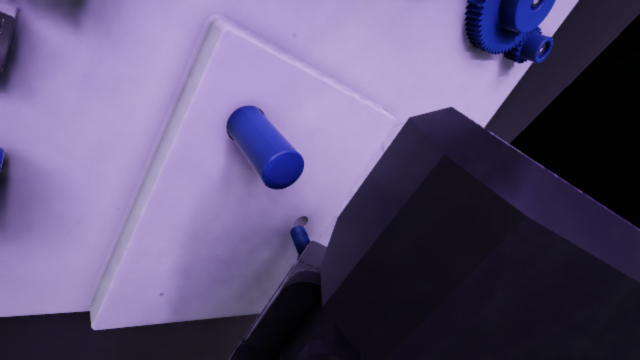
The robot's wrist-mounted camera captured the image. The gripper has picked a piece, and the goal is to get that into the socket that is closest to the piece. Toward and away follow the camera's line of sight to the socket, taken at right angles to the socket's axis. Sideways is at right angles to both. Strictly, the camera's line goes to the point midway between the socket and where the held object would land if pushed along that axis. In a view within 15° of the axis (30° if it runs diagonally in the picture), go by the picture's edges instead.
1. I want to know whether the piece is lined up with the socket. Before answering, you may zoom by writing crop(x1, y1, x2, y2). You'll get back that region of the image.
crop(250, 200, 350, 300)
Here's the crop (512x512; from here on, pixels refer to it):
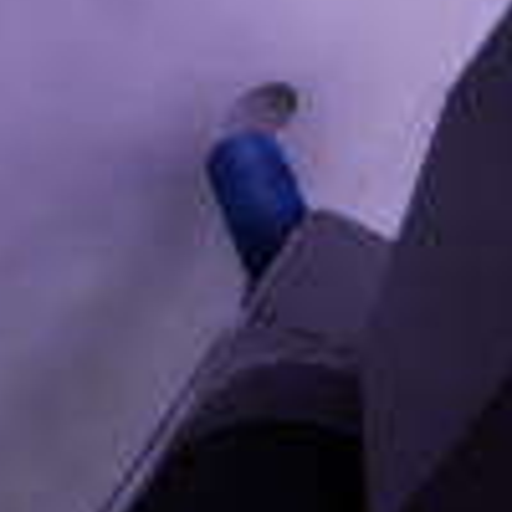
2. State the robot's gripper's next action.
Tilt the piece's rear end 8° right and 8° away from the camera, pivoting on its leading end. Shift the piece 4.2 mm right and 5.1 mm away from the camera. Then push it straight in.
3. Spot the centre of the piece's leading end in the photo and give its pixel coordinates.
[243, 158]
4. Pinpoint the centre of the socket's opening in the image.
[261, 116]
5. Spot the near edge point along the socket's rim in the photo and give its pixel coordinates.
[246, 95]
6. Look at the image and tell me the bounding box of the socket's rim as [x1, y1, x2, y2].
[224, 84, 297, 148]
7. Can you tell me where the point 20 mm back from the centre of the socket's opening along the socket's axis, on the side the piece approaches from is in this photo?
[353, 239]
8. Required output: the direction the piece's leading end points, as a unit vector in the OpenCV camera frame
[-0.34, -0.54, 0.77]
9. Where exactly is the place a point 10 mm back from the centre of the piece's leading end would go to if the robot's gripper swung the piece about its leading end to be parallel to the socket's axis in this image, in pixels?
[289, 222]
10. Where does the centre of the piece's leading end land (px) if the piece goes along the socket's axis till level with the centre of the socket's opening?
[212, 116]
